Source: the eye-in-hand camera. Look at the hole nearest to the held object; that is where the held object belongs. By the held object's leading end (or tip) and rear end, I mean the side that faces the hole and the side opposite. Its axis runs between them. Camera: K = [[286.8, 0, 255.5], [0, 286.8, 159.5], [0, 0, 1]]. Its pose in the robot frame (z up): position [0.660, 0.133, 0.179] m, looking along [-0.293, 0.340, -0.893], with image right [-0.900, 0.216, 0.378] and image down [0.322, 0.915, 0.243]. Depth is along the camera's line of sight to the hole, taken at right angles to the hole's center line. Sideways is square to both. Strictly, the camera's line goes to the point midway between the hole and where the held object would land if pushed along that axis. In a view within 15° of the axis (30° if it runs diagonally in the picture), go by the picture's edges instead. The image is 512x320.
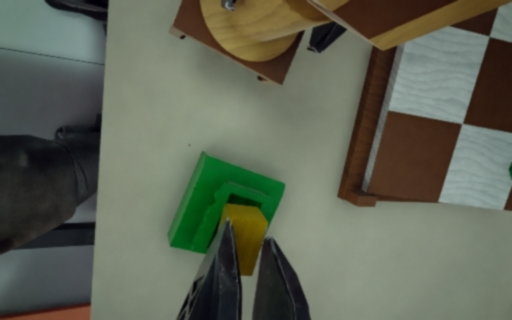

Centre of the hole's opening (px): (235, 224)
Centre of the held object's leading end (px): (234, 231)
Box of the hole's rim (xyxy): [206, 192, 263, 255]
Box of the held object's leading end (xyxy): [210, 202, 258, 257]
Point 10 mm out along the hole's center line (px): (242, 235)
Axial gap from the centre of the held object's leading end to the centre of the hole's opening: 3.8 mm

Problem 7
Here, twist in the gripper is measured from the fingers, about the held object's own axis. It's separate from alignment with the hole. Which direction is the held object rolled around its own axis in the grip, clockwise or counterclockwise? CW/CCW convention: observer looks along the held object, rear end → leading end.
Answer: Counterclockwise

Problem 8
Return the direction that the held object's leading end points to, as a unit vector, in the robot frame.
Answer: [-0.10, -0.01, -1.00]

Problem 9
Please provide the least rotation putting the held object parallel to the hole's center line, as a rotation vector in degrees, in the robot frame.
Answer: [1, -6, 0]

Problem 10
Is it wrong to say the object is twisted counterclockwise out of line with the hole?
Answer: No

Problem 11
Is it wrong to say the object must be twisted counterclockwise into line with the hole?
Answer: Yes

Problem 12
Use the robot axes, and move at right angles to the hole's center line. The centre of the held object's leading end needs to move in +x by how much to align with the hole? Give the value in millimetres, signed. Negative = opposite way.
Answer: -1.7

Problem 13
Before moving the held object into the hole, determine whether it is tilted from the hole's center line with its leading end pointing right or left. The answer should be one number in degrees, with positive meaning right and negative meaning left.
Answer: +6

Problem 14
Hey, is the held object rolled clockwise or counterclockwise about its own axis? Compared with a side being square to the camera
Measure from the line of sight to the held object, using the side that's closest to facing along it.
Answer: Clockwise
